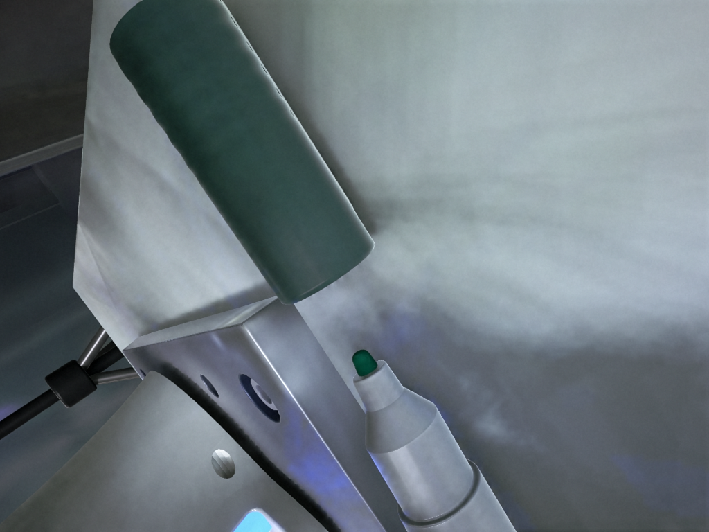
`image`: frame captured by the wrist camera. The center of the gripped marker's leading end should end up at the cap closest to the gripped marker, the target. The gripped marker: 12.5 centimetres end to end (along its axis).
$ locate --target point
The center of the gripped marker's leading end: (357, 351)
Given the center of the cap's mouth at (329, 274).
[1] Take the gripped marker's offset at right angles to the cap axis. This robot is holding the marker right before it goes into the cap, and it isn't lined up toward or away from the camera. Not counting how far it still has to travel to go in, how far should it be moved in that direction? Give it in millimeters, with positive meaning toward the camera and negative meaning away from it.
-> +9.7 mm

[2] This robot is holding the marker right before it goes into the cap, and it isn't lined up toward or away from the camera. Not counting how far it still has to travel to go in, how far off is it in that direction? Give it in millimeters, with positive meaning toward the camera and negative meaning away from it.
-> -9.7 mm

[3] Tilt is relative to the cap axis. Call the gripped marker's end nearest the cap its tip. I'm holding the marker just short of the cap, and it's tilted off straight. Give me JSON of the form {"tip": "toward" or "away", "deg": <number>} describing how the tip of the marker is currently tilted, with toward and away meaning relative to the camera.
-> {"tip": "away", "deg": 5}

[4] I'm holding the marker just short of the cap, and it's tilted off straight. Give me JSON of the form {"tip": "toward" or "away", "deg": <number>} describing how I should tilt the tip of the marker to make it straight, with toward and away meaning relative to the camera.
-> {"tip": "toward", "deg": 5}

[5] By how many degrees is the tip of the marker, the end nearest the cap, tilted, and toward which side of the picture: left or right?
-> 4° to the right

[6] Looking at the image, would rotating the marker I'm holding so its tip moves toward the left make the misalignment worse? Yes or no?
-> No

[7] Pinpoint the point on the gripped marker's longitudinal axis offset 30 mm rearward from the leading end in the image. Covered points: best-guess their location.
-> (436, 488)

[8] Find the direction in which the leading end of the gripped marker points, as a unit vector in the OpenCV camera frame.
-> [-0.49, -0.87, -0.07]

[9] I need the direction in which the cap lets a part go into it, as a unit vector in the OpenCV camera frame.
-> [-0.54, -0.83, -0.16]

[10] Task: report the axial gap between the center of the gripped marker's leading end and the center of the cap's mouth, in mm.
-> 16.1 mm

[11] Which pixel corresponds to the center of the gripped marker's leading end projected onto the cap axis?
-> (383, 357)

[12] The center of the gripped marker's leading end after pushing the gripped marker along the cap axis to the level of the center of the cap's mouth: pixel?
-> (308, 278)
